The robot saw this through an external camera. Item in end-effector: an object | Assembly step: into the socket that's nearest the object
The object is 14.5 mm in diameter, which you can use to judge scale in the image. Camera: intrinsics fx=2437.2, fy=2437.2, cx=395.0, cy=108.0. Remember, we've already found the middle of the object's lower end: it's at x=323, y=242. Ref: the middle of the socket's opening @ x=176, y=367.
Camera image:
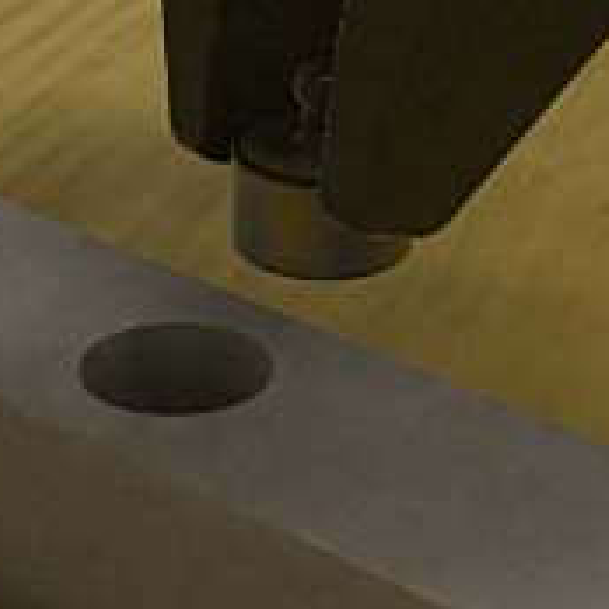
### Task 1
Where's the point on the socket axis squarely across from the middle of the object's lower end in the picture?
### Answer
x=176, y=274
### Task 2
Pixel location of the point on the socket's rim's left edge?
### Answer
x=77, y=367
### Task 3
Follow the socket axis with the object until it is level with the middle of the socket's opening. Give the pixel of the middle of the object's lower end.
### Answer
x=321, y=333
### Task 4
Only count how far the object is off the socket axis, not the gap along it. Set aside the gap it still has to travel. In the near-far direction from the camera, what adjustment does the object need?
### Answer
Move it nearer the camera.
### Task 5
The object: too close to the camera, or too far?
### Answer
Too far
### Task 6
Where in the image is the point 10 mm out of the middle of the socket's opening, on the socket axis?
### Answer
x=176, y=251
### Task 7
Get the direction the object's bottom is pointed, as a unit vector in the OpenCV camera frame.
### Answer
[-0.03, 0.92, 0.39]
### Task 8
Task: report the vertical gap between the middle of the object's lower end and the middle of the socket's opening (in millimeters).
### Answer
8 mm
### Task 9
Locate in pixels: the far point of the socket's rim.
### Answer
x=179, y=322
